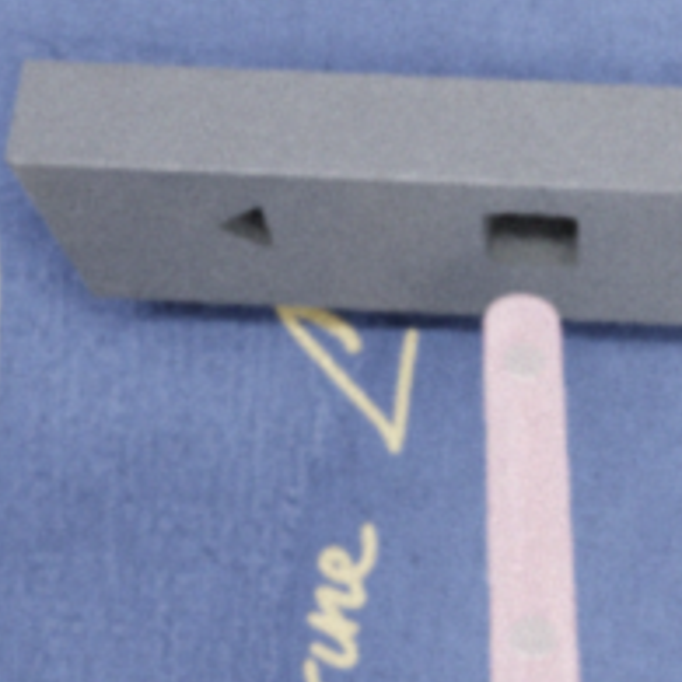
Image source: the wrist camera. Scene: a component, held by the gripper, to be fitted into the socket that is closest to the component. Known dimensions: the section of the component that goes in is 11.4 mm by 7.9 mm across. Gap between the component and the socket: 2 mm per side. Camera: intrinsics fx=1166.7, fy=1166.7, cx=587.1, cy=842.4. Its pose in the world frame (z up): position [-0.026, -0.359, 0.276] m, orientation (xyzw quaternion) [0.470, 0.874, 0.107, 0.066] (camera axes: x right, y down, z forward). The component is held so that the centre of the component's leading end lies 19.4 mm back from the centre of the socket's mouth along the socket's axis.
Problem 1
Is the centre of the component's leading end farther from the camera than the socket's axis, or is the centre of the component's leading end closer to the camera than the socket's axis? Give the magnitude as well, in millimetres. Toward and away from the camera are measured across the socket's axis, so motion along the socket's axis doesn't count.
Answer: 8 mm closer

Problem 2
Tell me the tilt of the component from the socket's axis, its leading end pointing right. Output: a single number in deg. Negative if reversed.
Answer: -5.3

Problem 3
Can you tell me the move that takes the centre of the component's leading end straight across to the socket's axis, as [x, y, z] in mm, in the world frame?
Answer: [3.3, 1.8, -7.5]

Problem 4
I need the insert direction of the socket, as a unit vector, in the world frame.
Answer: [-0.78, -0.44, -0.45]

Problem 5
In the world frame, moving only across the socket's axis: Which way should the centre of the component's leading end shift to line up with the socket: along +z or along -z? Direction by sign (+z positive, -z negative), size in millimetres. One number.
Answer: -8

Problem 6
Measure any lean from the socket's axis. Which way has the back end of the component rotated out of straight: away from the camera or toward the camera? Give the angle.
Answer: Toward the camera, 8.5°

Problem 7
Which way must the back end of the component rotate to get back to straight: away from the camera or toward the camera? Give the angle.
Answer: Away from the camera, 8.5°

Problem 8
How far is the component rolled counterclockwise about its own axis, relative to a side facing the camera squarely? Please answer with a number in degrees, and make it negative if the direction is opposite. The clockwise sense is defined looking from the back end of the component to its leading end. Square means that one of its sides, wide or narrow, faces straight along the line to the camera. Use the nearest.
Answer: -3.3

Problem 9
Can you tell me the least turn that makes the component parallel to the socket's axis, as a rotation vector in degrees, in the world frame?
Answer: [-2, 8, -5]
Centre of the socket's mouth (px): (531, 241)
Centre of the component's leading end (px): (520, 311)
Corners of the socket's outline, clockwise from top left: (480, 212), (577, 216), (579, 268), (488, 264)
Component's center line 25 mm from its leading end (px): (525, 445)
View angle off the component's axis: 45.5°
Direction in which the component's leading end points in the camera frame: [-0.05, -0.94, 0.34]
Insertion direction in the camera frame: [0.06, -0.98, 0.21]
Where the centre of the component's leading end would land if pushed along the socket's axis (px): (530, 202)
